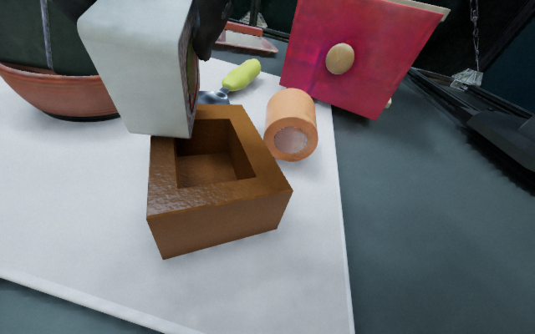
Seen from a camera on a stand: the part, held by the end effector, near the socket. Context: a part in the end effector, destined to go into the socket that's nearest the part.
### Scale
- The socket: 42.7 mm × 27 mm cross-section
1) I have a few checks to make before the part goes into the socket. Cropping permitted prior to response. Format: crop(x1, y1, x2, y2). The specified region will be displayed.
crop(30, 0, 320, 290)
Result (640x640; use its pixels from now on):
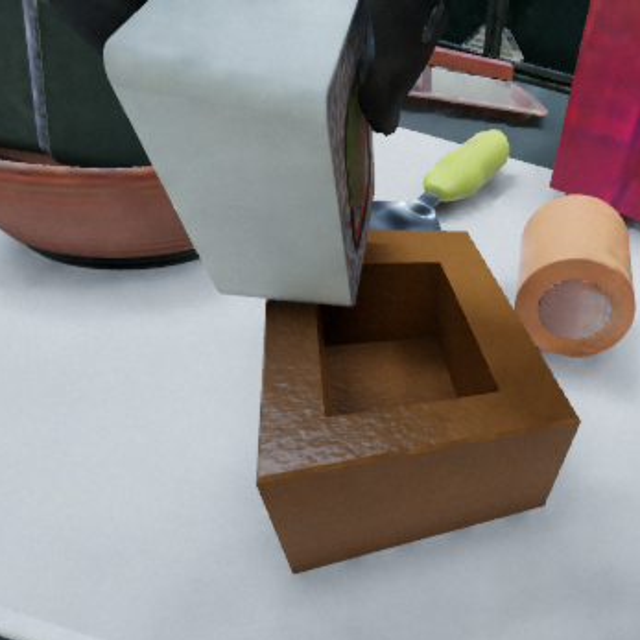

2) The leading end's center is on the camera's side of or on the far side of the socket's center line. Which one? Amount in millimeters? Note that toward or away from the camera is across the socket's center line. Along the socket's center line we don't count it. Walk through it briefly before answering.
Leading end at (310, 237), socket at (396, 321)
Gap along the axis ≈ 5.8 mm
Pushed straight in, it lands at (314, 263)
Its miss has a component of 58.9 px away from the camera
Scale that way ≈ 2.81 px/mm
Offset = 58.9 / 2.81 = 21.0 mm
Answer: far side, 21.0 mm

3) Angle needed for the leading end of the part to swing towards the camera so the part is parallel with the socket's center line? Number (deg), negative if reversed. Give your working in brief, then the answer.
If it were straight, the part would be seen about 63° from end-on
It's seen about 49° from end-on
Its top leans 63 - 49 = 14° towards the camera, so its leading end points away from the camera
Answer: 14

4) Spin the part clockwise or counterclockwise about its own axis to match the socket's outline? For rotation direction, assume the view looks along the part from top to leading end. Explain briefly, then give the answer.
Across its leading end, its midline runs from (250, 229) to (366, 244)
Matched to the socket, that would run from (248, 238) to (365, 236)
So it's rolled about 14° clockwise
Answer: counterclockwise

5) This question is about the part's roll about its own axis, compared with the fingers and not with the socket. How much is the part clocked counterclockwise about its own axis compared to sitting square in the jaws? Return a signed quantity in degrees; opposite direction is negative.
-11

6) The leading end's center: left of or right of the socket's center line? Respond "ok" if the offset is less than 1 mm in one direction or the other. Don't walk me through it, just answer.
left
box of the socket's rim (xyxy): [312, 262, 500, 417]
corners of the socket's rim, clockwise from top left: (312, 264), (440, 262), (500, 391), (324, 417)
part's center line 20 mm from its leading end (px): (289, 139)
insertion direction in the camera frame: [-0.19, 0.73, 0.66]
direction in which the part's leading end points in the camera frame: [-0.24, 0.53, 0.81]
